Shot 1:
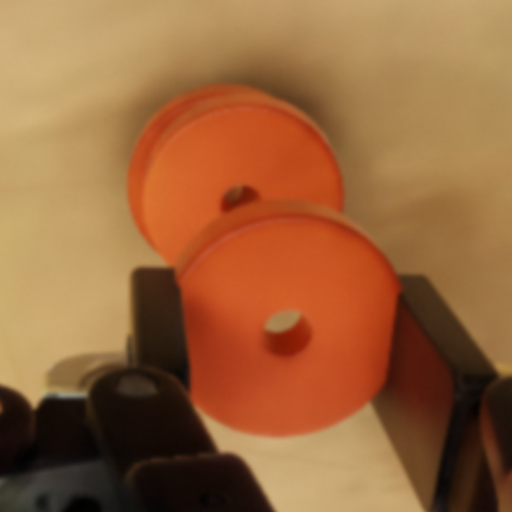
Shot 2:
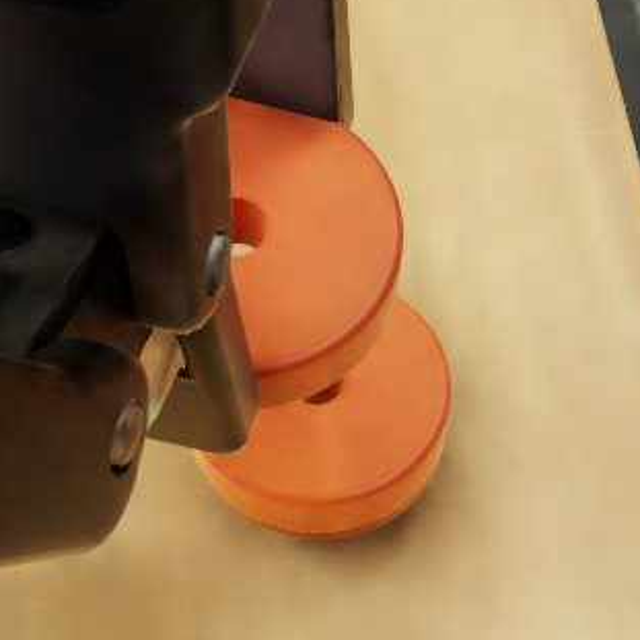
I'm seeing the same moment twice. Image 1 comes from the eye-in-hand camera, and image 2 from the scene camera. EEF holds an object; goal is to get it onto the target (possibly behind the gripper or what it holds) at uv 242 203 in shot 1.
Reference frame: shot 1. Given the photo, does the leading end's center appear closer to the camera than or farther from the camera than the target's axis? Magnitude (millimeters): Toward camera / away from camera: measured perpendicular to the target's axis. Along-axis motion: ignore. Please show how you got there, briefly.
Shot 1: leading end at (275, 308), target at (242, 203)
Shot 2: leading end at (240, 270), target at (317, 381)
Let g be the gap along the axis, d the offset away from shot 1's camera, and s the offset to the right in shot 1
s ≈ 3.6 mm
In shot 1 it looks 17.2 mm out along the axis: 0.31 g + 0.95 d - 0.03 s = 17.2
In shot 2 it looks 13.2 mm out along the axis: 0.51 g + 0.09 d - 0.85 s = 13.2
Solving: g = 30.4 mm, d = 8.3 mm
Answer: farther, 8.3 mm
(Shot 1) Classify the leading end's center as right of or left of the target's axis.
right
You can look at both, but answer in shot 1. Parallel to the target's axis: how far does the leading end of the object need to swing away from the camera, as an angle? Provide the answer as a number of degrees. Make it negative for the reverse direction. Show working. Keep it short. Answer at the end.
Leading end at (275, 308)
10 mm back along its center line: (285, 331)
If it were straight, that would be at (279, 334)
The difference has a component of 2.3 px closer to the camera
At about 5.93 px/mm, that's 2.3 / 5.93 = 0.4 mm
Its tail end leans asin(0.4 / 10) = 2° that way, so its leading end points farther from the camera
Answer: -2
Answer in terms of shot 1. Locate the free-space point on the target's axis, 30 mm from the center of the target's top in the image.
(247, 263)
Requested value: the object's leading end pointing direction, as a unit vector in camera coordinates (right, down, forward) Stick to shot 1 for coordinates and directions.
[0.03, -0.37, 0.93]
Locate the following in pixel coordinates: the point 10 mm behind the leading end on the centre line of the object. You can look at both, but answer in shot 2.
(237, 224)
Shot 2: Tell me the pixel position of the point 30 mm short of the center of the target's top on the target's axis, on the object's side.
(313, 250)
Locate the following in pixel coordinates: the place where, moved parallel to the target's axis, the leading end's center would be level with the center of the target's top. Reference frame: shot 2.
(255, 400)
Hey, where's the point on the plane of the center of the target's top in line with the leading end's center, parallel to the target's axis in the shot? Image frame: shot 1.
(266, 242)
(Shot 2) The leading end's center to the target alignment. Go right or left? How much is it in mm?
right, 8.6 mm
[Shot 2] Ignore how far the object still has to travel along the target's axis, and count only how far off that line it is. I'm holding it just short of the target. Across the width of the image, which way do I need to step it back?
To the right.
